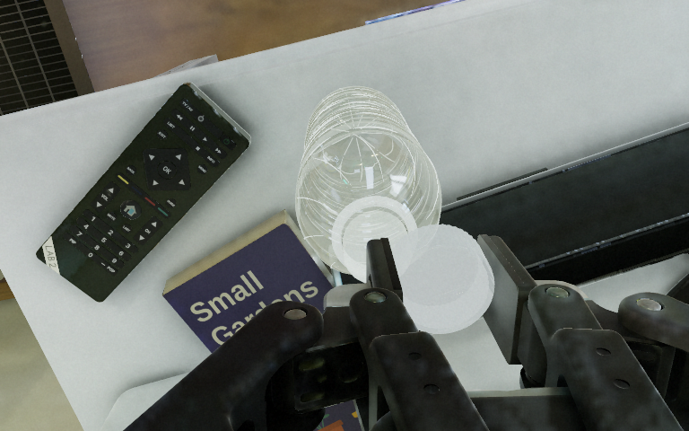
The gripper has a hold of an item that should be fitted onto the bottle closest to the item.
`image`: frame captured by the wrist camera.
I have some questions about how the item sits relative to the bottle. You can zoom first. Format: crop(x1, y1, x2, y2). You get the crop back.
crop(320, 100, 590, 370)
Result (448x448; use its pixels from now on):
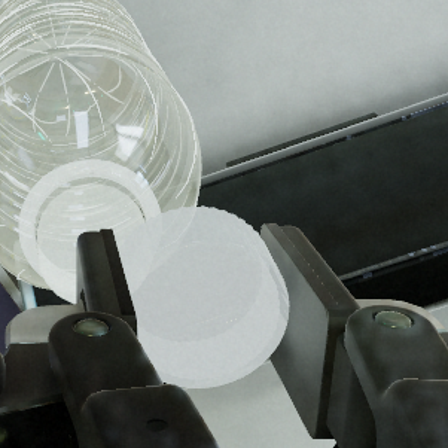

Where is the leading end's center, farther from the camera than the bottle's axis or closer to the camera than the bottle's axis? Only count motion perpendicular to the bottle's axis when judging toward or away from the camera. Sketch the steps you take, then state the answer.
Leading end at (190, 280), bottle at (95, 256)
Gap along the axis ≈ 26.5 mm
Pushed straight on, it lands at (167, 221)
Its miss has a component of 14.3 px closer to the camera
Scale that way ≈ 4.39 px/mm
Offset = 14.3 / 4.39 = 3.3 mm
Final answer: Closer

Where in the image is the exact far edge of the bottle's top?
(110, 305)

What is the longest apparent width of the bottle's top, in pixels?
116 px

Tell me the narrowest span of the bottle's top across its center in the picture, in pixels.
103 px

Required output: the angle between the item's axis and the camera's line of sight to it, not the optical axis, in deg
30°

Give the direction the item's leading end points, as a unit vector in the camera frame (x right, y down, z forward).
[-0.02, -0.38, 0.92]

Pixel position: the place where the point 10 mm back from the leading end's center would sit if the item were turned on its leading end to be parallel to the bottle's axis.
(200, 307)

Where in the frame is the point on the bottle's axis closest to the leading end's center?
(107, 319)

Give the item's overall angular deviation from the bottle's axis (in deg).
1°
